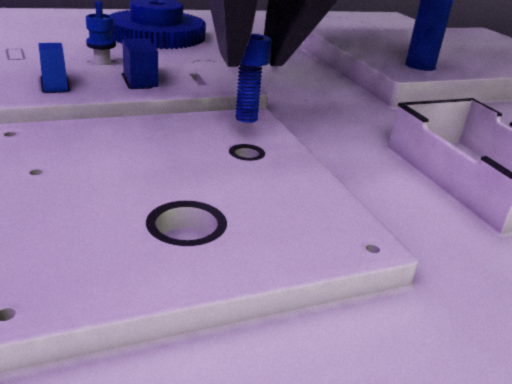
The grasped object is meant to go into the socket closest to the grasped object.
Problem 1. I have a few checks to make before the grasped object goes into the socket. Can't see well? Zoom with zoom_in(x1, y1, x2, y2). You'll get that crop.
zoom_in(170, 40, 330, 200)
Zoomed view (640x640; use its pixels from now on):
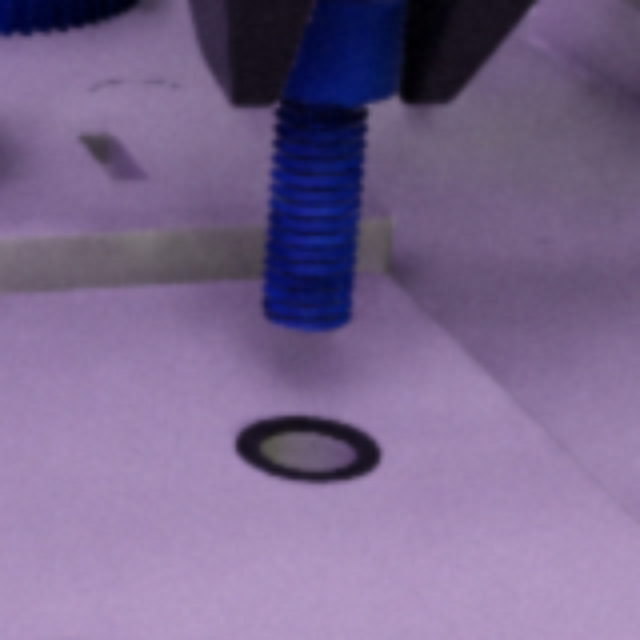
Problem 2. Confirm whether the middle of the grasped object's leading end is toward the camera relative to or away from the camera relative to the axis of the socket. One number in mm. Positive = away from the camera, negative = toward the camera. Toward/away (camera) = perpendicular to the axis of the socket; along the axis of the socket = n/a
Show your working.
Leading end at (306, 314), socket at (308, 448)
Gap along the axis ≈ 10.1 mm
Pushed straight in, it lands at (297, 417)
Its miss has a component of 29.4 px away from the camera
Scale that way ≈ 4.86 px/mm
Offset = 29.4 / 4.86 = 6.0 mm
Final answer: +6.0
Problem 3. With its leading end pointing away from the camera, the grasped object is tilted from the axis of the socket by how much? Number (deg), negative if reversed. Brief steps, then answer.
Leading end at (306, 314)
20 mm back along its center line: (323, 89)
If it were straight, that would be at (325, 92)
The difference has a component of 2.9 px away from the camera
At about 3.52 px/mm, that's 2.9 / 3.52 = 0.8 mm
Its top leans asin(0.8 / 20) = 2° that way, so its leading end points toward the camera
Final answer: -2
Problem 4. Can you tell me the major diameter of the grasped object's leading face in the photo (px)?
91 px
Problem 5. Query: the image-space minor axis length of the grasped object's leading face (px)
32 px
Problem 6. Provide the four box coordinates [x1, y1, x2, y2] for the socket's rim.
[258, 426, 358, 471]
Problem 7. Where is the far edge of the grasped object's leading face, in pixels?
(307, 298)
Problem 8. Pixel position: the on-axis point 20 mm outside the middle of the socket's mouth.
(327, 234)
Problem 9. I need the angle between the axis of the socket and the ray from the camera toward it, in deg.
64°
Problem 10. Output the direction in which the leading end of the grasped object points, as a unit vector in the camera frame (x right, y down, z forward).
[-0.08, 0.88, 0.47]
